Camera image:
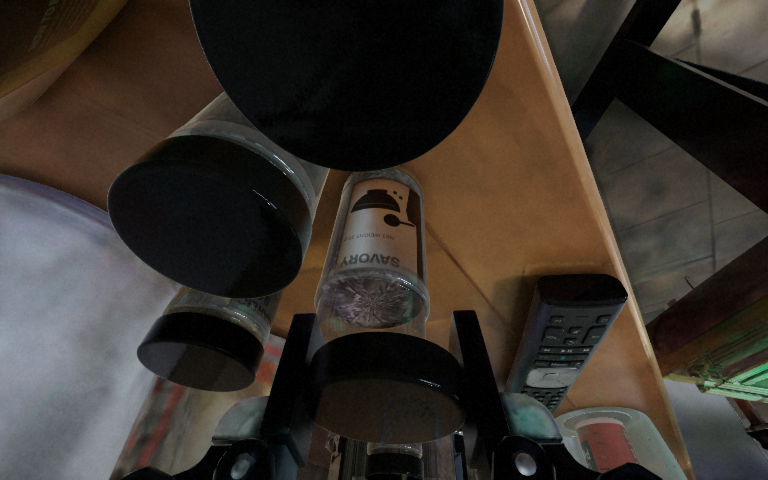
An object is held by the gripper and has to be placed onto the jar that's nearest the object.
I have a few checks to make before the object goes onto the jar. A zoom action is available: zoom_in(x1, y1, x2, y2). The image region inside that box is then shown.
zoom_in(260, 210, 530, 480)
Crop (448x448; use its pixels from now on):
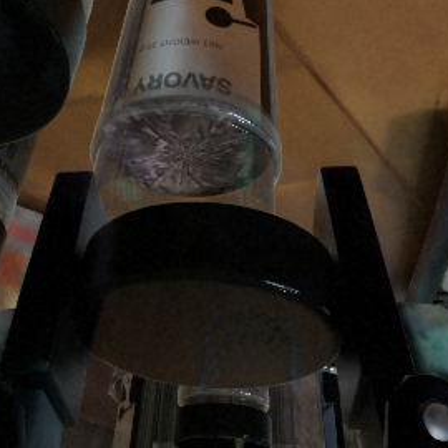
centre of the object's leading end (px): (208, 272)
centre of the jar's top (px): (185, 170)
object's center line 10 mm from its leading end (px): (205, 329)
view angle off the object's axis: 63°
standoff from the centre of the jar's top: 26.0 mm
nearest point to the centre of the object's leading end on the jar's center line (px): (173, 286)
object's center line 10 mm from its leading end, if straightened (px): (205, 331)
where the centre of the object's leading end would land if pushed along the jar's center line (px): (215, 153)
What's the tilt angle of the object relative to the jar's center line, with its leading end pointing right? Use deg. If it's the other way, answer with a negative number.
+1
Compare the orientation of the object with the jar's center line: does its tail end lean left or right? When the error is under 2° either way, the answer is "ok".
ok
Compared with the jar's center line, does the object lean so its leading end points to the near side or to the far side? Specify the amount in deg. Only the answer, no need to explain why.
far side, 3°
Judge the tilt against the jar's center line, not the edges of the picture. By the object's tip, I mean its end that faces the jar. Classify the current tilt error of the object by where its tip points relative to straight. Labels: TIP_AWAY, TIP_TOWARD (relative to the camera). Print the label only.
TIP_AWAY
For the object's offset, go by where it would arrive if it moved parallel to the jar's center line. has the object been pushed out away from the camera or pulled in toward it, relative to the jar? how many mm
pulled in toward the camera, 7.3 mm
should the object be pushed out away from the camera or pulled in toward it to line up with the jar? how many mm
pushed out away from the camera, 7.3 mm
